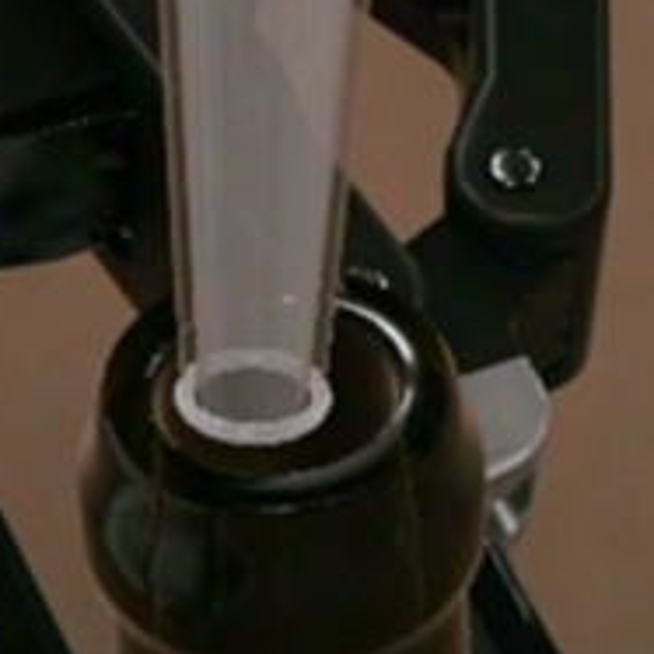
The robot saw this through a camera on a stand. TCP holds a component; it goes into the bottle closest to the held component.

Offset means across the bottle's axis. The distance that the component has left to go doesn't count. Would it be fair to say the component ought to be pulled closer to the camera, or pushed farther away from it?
pushed
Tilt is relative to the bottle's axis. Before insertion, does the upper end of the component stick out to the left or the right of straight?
right
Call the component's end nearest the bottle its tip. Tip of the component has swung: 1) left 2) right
1
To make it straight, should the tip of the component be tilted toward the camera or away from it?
The tip should be tilted 10° away from the camera.
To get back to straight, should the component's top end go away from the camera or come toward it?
Toward
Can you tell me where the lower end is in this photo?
(252, 404)
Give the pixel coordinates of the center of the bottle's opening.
(275, 383)
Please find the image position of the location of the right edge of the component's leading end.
(331, 405)
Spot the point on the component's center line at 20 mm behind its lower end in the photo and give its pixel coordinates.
(258, 187)
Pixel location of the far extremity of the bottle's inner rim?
(270, 297)
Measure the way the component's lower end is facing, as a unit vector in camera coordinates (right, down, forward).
[-0.02, 0.86, 0.51]
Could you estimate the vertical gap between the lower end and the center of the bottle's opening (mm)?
4.0
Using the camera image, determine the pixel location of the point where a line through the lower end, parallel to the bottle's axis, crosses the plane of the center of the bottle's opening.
(254, 441)
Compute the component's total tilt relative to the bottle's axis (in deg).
11
